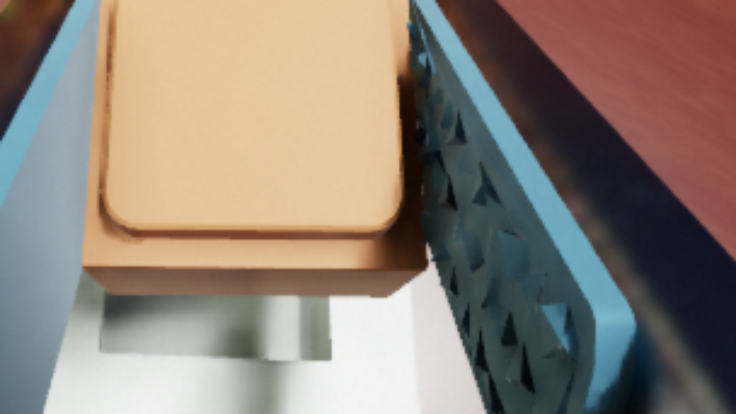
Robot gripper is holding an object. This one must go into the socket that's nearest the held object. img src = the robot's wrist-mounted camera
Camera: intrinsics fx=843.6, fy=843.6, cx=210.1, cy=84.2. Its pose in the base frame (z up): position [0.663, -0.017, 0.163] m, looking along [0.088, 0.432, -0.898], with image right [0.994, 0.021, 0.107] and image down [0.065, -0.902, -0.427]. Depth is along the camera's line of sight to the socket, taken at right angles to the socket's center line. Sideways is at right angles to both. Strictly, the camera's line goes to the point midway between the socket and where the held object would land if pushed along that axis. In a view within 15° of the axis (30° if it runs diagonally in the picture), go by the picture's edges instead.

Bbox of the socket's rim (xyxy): [98, 132, 332, 361]
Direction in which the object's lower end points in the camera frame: [0.03, 0.36, 0.93]
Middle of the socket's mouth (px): [218, 242]
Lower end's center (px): [248, 158]
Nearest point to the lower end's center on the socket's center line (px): [255, 160]

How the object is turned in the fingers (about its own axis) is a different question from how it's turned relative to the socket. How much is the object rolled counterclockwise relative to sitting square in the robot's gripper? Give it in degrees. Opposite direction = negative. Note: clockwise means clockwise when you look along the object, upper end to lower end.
0

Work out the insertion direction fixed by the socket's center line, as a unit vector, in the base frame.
[0.00, 0.00, -1.00]
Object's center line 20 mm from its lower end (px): [251, 99]

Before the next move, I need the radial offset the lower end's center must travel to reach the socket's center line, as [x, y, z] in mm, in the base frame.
[0.8, -0.2, 0.0]
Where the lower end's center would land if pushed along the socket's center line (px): [213, 240]

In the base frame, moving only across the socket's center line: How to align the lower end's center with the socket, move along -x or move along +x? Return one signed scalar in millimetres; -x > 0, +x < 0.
-0.8
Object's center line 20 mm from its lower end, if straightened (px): [279, 86]

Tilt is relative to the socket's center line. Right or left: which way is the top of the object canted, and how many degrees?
Left, 5 degrees

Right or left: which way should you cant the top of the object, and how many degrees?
Right, 5 degrees
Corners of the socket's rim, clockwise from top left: [115, 132], [323, 145], [332, 361], [98, 353]

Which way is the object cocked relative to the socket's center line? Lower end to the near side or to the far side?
Far side

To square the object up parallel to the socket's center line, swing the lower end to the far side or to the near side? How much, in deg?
Near side, 7°
